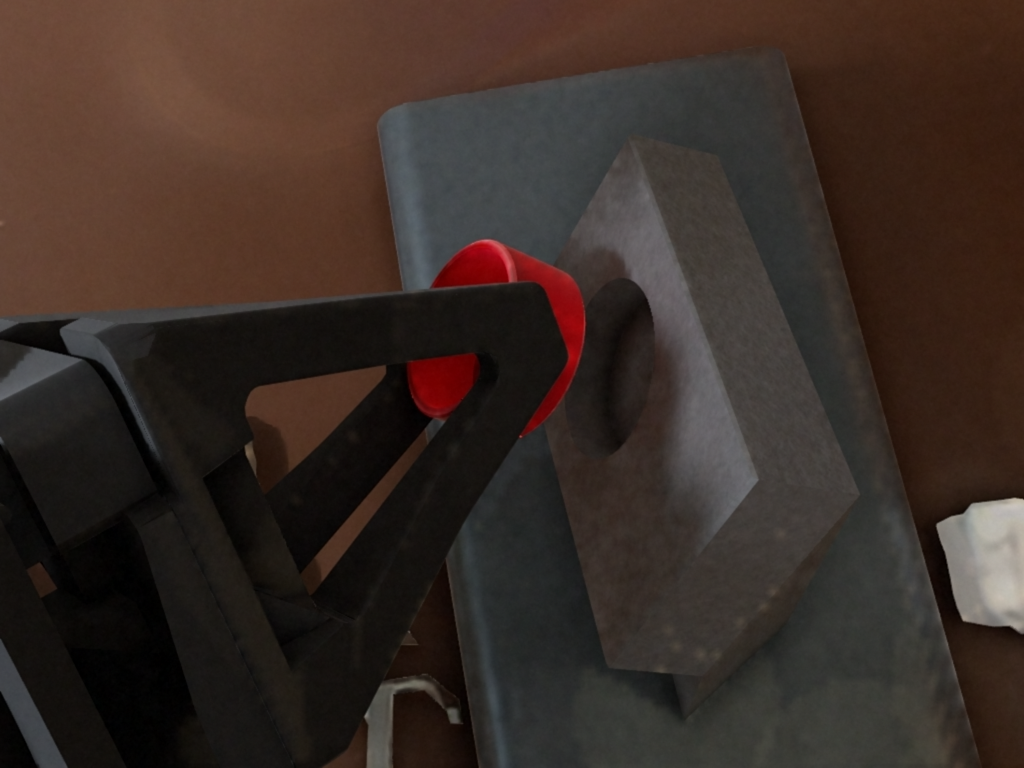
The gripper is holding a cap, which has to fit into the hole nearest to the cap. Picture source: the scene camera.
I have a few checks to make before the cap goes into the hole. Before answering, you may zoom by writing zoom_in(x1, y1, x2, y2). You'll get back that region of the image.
zoom_in(410, 210, 800, 600)
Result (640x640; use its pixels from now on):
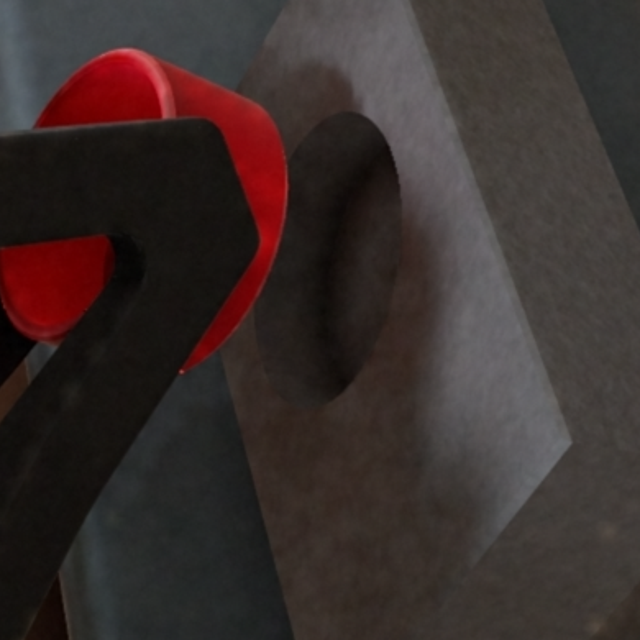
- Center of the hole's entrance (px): (324, 259)
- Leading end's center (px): (199, 238)
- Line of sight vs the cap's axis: 58°
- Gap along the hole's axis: 12.4 mm
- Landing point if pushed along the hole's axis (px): (304, 256)
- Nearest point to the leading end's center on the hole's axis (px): (218, 241)
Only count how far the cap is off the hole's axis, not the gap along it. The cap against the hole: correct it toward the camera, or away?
toward the camera
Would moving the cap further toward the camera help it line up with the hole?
Yes
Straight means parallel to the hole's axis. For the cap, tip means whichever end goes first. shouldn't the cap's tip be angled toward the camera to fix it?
yes
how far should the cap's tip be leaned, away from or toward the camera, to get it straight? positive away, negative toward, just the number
-8°
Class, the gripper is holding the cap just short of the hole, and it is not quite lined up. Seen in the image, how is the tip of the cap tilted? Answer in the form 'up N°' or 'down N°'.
down 9°
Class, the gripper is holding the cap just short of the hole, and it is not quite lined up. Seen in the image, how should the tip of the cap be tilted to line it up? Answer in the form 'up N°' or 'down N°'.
up 9°
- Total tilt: 12°
